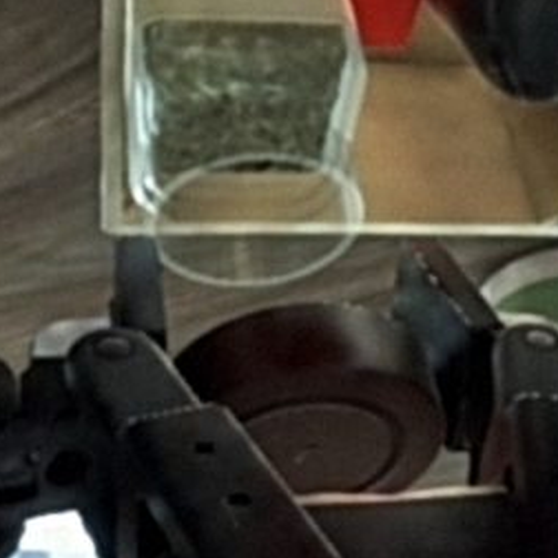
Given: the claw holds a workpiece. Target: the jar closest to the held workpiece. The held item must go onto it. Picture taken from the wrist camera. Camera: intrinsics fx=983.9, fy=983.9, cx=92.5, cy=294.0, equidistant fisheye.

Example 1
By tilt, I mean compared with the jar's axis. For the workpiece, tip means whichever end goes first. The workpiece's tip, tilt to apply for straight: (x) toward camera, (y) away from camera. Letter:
x
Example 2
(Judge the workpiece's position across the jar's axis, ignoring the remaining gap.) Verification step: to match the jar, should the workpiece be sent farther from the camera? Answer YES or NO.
NO
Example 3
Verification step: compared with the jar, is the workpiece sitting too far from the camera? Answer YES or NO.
YES
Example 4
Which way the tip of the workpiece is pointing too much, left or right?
It points too much to the left.
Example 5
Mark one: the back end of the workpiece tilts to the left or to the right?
right
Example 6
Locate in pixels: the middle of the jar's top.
(254, 225)
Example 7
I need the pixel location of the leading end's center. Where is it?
(295, 394)
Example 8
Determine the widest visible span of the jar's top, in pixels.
220 px
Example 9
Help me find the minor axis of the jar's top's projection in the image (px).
132 px
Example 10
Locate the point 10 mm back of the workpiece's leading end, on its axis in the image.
(302, 445)
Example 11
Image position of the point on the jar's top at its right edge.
(365, 211)
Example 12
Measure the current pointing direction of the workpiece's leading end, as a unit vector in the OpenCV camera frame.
[0.01, -0.73, 0.68]
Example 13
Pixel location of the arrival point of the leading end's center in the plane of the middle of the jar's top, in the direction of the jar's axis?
(276, 237)
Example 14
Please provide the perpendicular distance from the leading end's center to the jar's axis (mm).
5.6 mm
